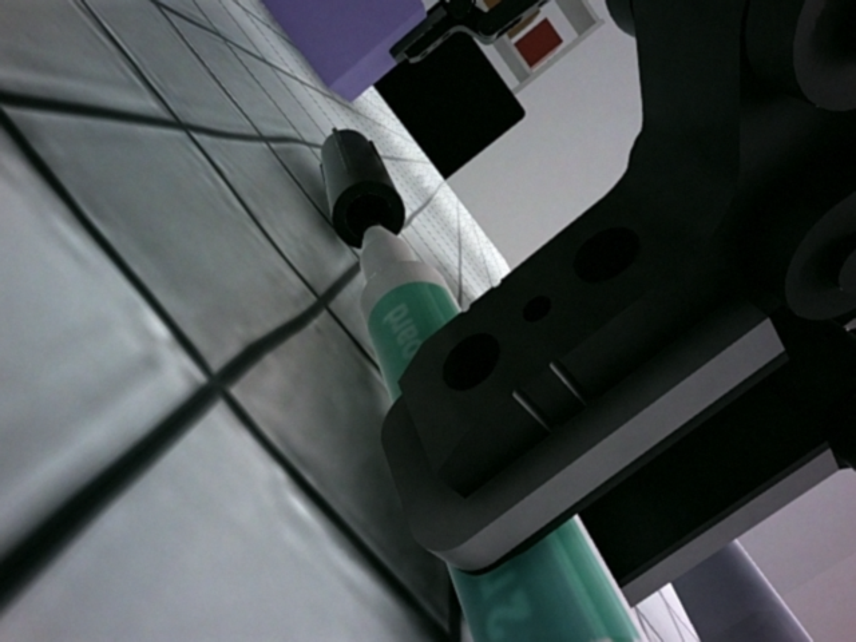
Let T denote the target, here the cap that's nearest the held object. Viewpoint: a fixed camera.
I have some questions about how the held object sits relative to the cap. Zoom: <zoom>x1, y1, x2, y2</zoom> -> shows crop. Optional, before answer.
<zoom>280, 170, 420, 310</zoom>
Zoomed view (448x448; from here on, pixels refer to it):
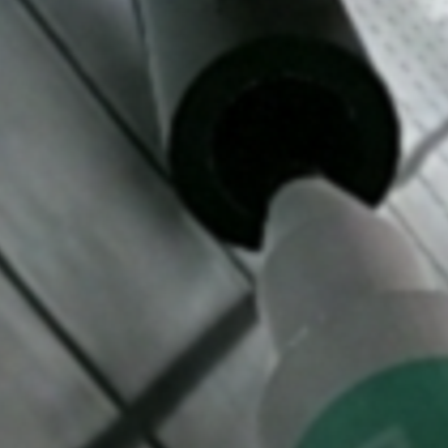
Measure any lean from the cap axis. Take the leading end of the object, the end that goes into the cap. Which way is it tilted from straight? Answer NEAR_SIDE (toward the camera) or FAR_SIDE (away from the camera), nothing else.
NEAR_SIDE
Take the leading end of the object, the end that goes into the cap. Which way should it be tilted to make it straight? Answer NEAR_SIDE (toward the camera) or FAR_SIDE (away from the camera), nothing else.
FAR_SIDE
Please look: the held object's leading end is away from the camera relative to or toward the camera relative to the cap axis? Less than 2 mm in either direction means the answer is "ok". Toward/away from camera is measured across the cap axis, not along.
ok
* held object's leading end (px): (296, 189)
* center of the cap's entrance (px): (286, 150)
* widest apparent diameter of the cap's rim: 152 px
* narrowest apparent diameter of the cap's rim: 139 px
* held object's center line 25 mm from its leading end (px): (386, 390)
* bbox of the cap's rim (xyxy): [210, 77, 361, 219]
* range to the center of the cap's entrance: 14.5 cm
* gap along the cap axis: 7.6 mm
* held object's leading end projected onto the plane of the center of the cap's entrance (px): (279, 142)
